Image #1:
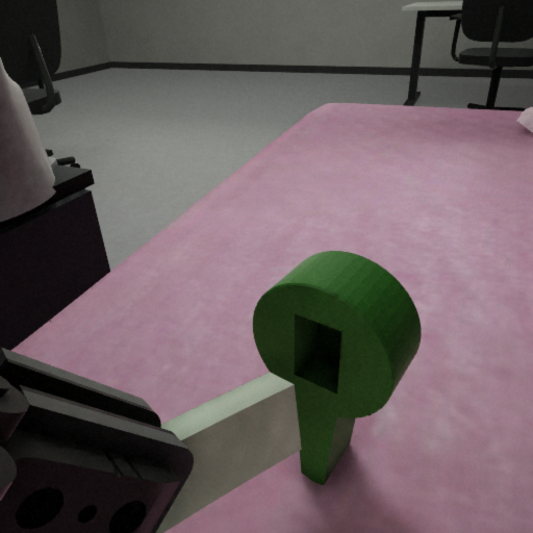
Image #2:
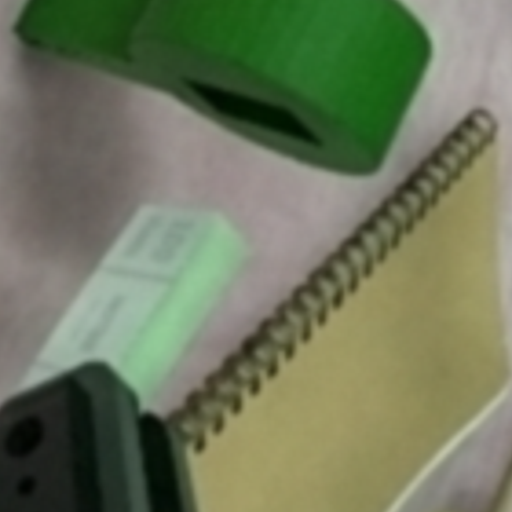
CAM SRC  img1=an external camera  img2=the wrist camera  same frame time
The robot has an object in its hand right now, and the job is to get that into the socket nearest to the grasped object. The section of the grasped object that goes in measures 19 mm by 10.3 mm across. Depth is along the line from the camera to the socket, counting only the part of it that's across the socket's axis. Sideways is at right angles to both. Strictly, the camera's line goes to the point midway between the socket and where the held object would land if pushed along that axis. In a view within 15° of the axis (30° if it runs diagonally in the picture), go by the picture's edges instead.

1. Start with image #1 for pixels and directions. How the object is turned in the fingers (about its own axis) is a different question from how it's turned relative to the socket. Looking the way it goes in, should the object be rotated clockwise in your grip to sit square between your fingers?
Yes
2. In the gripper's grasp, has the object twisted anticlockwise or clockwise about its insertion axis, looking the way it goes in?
Anticlockwise
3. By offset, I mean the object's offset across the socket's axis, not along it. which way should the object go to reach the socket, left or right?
left
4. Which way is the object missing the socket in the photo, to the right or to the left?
It's missing it to the right.
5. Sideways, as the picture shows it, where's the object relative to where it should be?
Too far right
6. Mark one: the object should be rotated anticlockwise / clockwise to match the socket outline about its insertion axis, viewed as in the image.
clockwise
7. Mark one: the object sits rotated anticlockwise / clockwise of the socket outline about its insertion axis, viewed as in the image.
anticlockwise
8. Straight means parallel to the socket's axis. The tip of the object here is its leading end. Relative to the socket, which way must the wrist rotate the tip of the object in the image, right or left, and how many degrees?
Left, 17 degrees
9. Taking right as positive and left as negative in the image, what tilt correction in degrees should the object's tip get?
-17°
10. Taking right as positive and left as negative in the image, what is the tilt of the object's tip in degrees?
17°
